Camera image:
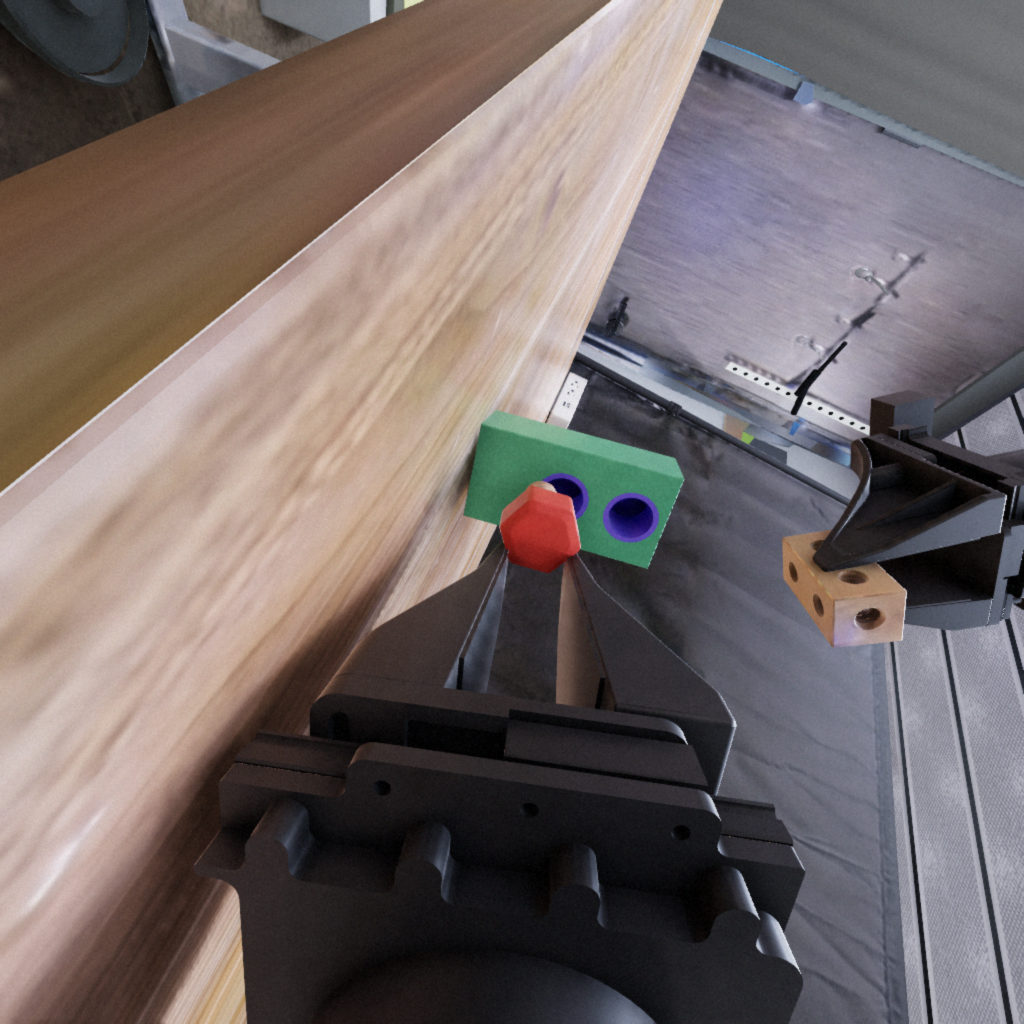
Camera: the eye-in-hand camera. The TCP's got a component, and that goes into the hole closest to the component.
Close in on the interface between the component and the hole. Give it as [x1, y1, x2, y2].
[470, 410, 610, 550]
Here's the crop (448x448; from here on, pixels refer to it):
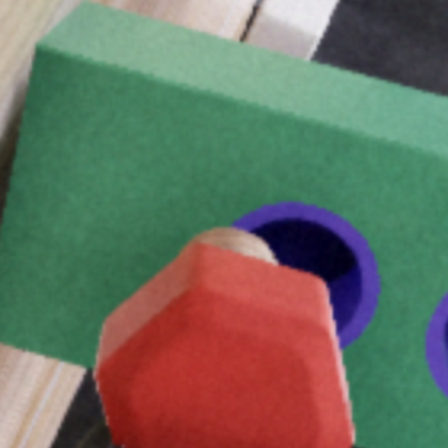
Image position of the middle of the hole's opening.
[292, 283]
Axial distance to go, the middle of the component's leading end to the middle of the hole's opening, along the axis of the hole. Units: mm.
7.2 mm
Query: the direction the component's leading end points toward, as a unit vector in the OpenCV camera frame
[0.06, -0.42, 0.90]
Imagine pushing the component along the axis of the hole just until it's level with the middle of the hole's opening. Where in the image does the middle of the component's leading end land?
[233, 252]
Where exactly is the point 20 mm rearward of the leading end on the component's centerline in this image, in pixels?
[225, 348]
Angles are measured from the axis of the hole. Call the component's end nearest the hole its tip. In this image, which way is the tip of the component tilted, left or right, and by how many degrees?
Left, 8 degrees
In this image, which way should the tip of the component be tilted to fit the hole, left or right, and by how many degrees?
Right, 8 degrees
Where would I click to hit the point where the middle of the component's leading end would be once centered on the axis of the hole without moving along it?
[287, 306]
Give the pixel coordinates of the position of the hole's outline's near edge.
[312, 221]
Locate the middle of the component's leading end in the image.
[225, 273]
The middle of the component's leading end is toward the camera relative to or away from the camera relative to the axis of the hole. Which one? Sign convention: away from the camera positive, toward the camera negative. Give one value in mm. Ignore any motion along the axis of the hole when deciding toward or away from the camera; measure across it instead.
-1.7
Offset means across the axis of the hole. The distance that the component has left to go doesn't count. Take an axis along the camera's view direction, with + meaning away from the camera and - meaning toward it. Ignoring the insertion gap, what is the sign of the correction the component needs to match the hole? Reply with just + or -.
+
